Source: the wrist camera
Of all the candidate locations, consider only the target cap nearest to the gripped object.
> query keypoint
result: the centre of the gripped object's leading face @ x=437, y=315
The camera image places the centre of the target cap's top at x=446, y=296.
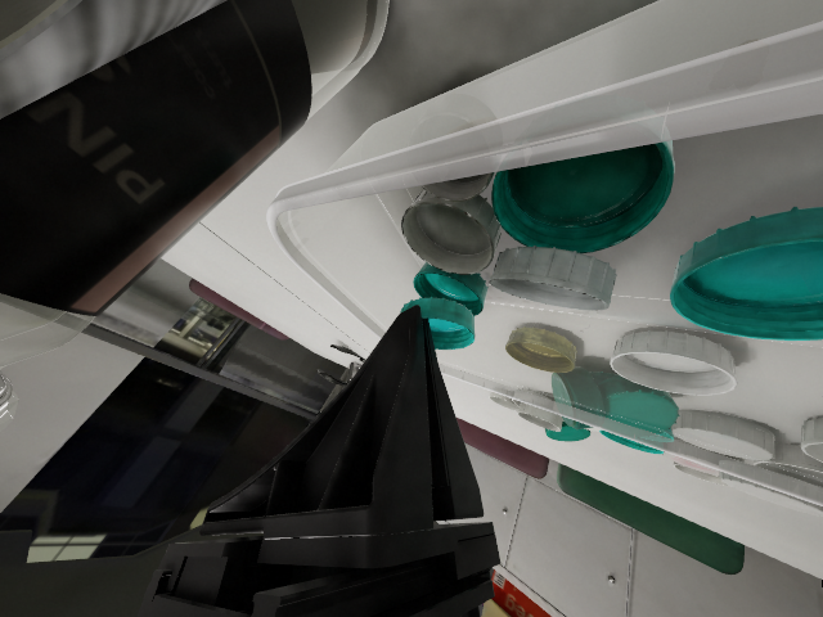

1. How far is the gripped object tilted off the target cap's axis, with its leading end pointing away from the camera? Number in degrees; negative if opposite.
5
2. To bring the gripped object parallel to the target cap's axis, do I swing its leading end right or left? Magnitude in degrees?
16 deg right
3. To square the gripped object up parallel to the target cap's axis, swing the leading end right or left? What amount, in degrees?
16 deg right
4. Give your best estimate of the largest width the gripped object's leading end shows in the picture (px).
73
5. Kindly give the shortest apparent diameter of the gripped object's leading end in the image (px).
34
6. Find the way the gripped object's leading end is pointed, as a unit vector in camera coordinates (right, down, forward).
[0.16, -0.87, 0.47]
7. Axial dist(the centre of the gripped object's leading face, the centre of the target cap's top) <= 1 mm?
No
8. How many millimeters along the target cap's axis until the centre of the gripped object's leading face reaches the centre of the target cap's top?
12.6 mm
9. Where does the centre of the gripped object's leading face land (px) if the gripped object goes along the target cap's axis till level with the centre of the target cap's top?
x=446, y=296
